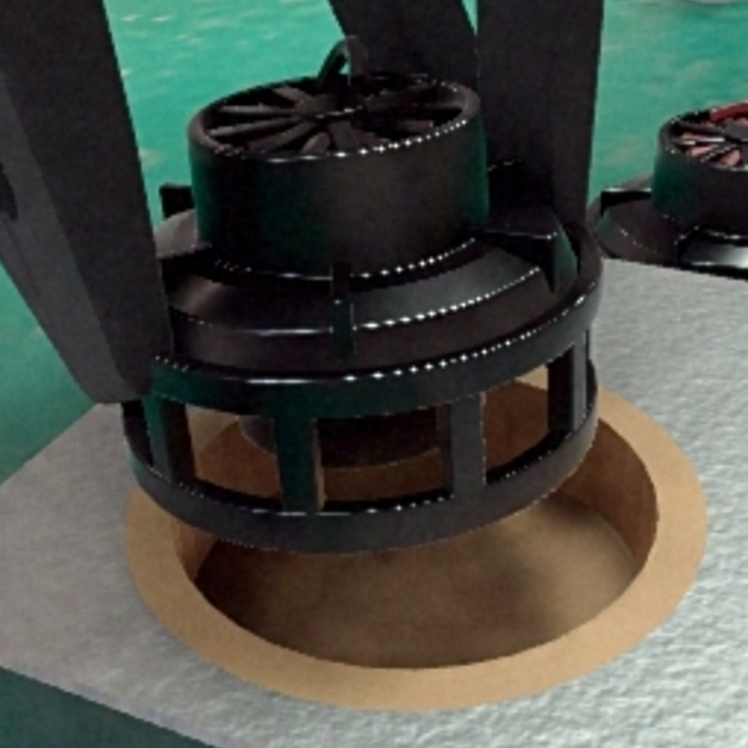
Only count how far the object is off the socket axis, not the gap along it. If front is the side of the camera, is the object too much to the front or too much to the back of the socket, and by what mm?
Too much to the back, 4.8 mm.
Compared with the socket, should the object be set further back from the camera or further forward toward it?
Further forward
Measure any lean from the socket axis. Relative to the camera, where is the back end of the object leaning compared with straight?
Away from the camera
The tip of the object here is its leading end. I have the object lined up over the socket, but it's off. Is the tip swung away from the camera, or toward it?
Toward the camera.
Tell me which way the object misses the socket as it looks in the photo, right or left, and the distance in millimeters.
Left, 3.9 millimeters
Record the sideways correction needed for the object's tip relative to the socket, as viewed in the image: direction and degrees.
Left, 2°
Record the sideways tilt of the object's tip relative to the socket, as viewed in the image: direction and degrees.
Right, 2°
